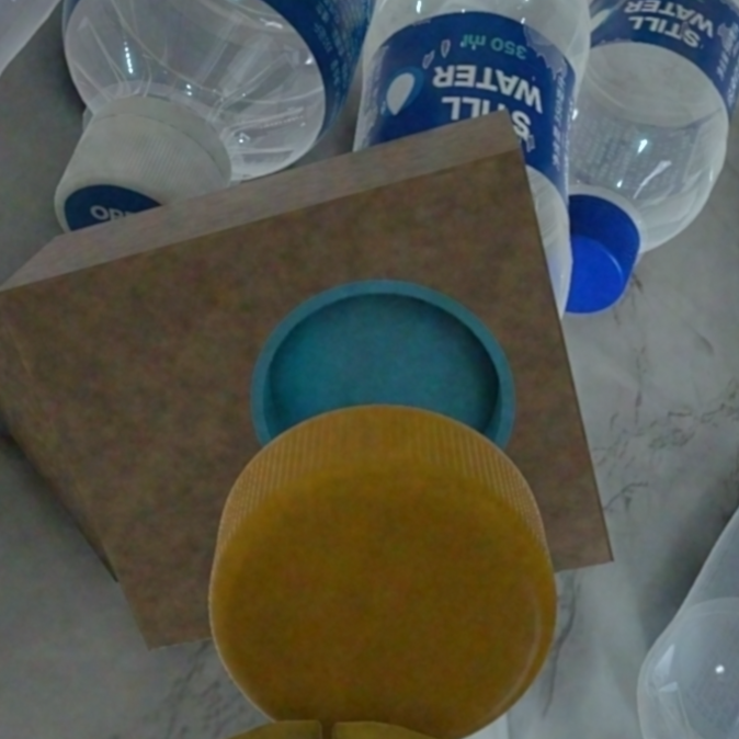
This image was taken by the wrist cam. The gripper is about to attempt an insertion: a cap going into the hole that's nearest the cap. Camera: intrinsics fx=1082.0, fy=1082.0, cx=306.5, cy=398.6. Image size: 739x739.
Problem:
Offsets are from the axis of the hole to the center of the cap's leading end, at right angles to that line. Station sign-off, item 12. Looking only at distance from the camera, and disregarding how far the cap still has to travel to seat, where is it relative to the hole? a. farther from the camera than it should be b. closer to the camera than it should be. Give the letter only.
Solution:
b
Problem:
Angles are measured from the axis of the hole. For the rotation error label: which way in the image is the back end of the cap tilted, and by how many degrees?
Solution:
Right, 3°
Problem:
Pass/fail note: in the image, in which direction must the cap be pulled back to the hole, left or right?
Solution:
Left
